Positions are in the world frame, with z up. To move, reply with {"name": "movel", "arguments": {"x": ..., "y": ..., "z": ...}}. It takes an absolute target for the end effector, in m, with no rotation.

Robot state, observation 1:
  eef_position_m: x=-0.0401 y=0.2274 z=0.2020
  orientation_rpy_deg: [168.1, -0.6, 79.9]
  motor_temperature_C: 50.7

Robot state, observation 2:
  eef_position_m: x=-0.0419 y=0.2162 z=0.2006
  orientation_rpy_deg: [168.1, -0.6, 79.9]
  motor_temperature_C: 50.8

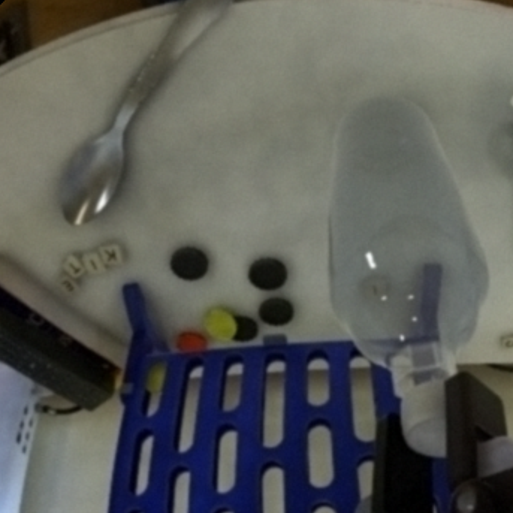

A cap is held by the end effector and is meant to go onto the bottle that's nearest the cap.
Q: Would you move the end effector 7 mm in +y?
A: {"name": "movel", "arguments": {"x": -0.0419, "y": 0.2232, "z": 0.2006}}
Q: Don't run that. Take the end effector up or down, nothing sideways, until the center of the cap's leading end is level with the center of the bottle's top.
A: {"name": "movel", "arguments": {"x": -0.0419, "y": 0.2162, "z": 0.1954}}
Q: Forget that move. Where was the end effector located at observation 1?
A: x=-0.0401 y=0.2274 z=0.2020
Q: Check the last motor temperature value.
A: 50.8 C
